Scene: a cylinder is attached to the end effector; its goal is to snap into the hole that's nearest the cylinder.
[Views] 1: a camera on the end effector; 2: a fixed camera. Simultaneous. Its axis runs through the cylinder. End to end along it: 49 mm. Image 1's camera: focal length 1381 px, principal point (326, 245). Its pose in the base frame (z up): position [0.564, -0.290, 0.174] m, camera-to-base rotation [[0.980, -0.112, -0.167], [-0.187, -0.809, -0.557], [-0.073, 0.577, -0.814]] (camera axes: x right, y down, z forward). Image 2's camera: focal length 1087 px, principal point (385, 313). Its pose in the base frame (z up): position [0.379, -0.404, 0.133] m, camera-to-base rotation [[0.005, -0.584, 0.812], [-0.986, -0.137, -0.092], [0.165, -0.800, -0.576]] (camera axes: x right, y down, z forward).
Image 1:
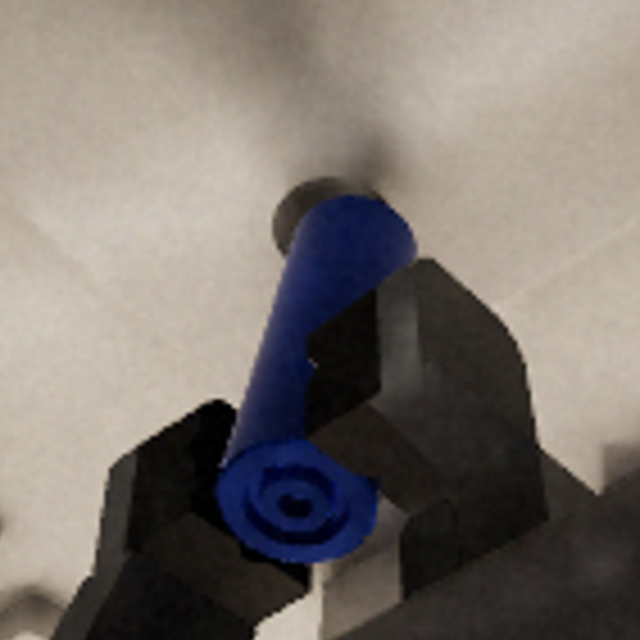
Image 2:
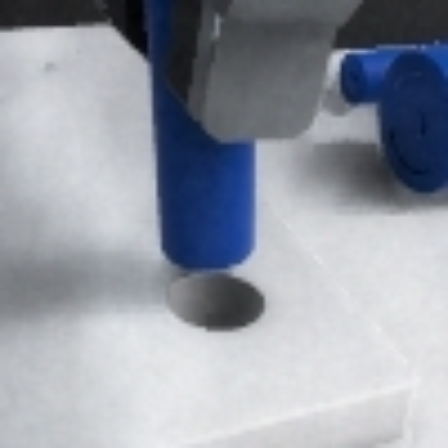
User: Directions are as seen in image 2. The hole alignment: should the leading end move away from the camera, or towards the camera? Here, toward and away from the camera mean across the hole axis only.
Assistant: towards
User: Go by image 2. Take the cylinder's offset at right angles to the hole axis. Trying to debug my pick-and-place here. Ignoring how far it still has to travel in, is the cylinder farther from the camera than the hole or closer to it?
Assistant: Farther
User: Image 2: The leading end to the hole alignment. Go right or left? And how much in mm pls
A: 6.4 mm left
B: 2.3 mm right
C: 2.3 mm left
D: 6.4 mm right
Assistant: B
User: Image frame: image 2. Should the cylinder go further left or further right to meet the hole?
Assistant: right
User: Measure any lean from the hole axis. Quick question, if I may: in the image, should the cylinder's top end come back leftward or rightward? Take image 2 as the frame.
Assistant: It should come back 5° rightward.
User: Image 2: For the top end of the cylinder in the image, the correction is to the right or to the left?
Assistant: right
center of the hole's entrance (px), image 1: (334, 230)
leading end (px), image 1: (355, 248)
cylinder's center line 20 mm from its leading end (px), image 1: (334, 337)
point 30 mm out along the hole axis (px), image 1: (316, 376)
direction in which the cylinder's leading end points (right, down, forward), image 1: [0.14, -0.51, 0.85]
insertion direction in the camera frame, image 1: [0.07, -0.58, 0.81]
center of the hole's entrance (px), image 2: (216, 300)
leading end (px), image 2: (207, 245)
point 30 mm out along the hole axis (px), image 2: (230, 147)
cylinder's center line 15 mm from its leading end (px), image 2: (205, 170)
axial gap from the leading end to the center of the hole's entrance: 8.5 mm
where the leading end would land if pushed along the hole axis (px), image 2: (204, 285)
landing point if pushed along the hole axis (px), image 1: (358, 211)
